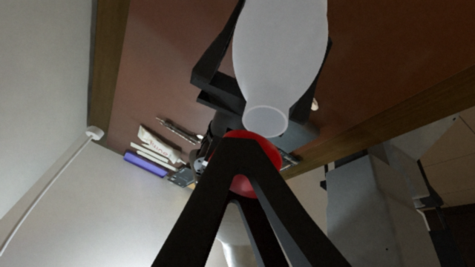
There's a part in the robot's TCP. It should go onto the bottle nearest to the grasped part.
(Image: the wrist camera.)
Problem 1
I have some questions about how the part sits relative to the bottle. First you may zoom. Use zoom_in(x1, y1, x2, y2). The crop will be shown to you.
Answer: zoom_in(210, 100, 320, 210)
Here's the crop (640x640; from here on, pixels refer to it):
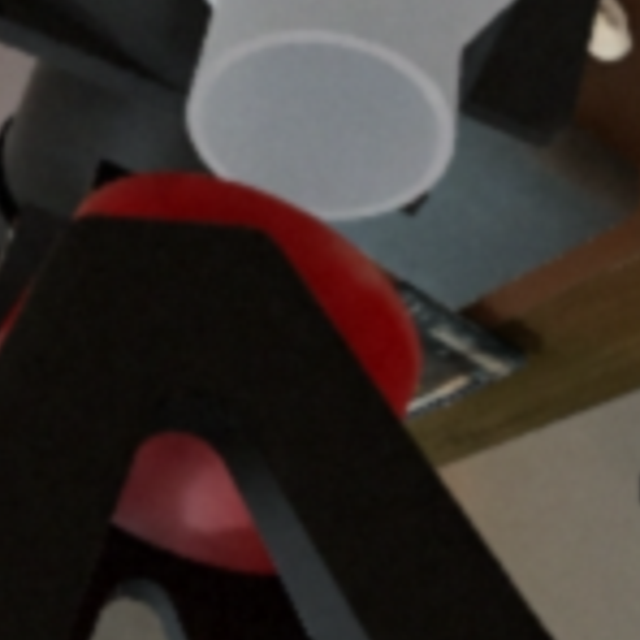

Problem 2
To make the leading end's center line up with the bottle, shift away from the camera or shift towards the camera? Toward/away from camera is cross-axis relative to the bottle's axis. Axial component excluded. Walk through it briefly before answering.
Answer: Leading end at (238, 309), bottle at (317, 133)
Gap along the axis ≈ 20.3 mm
Pushed straight on, it lands at (276, 134)
Its miss has a component of 9.3 px away from the camera
Scale that way ≈ 7.46 px/mm
Offset = 9.3 / 7.46 = 1.2 mm
So: towards

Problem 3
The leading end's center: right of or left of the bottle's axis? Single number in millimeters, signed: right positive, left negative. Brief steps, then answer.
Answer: Leading end at (238, 309), bottle at (317, 133)
Gap along the axis ≈ 20.3 mm
Pushed straight on, it lands at (276, 134)
Its miss has a component of 39.5 px left
Scale that way ≈ 10.82 px/mm
Offset = 39.5 / 10.82 = 3.7 mm
So: -3.7

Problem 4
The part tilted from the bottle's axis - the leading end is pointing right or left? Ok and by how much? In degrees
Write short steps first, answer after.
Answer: Leading end at (238, 309)
10 mm back along its center line: (189, 404)
If it were straight, that would be at (215, 413)
The difference has a component of 27.4 px left
At about 12.95 px/mm, that's 27.4 / 12.95 = 2.1 mm
Its rear end leans asin(2.1 / 10) = 12° that way, so its leading end points right
So: right, 12 deg

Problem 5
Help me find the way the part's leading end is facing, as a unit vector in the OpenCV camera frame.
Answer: [0.42, -0.67, 0.61]

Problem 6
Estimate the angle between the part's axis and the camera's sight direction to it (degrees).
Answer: 56 deg
